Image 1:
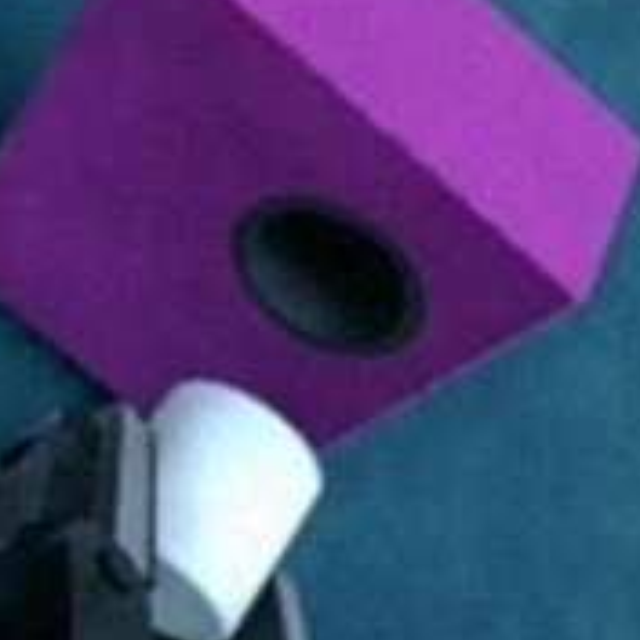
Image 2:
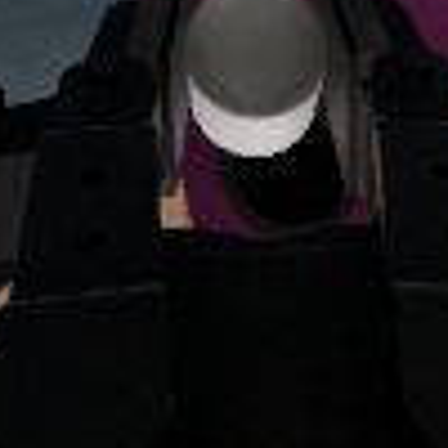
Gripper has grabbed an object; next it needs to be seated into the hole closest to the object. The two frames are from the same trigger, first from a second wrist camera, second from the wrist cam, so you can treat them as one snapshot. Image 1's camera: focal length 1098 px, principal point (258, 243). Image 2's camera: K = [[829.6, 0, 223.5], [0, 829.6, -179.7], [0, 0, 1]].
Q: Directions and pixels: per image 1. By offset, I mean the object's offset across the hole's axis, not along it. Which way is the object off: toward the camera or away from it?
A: Away from the camera, 12.2 mm.

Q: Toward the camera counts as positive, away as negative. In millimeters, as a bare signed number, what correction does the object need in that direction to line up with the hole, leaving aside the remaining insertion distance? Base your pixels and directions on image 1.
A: 12.2

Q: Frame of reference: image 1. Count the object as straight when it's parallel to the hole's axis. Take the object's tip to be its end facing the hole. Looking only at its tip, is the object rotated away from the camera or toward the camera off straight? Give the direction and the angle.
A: Toward the camera, 4°

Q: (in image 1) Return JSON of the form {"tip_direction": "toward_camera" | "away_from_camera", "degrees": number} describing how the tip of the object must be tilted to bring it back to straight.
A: {"tip_direction": "away_from_camera", "degrees": 4}

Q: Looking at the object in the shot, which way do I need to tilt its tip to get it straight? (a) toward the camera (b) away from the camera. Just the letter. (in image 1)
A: b

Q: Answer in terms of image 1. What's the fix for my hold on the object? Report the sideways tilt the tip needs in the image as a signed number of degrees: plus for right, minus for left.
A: -3°

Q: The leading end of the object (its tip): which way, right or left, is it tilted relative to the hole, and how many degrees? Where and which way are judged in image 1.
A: Right, 3°

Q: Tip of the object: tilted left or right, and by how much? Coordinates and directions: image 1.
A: Right by 3°
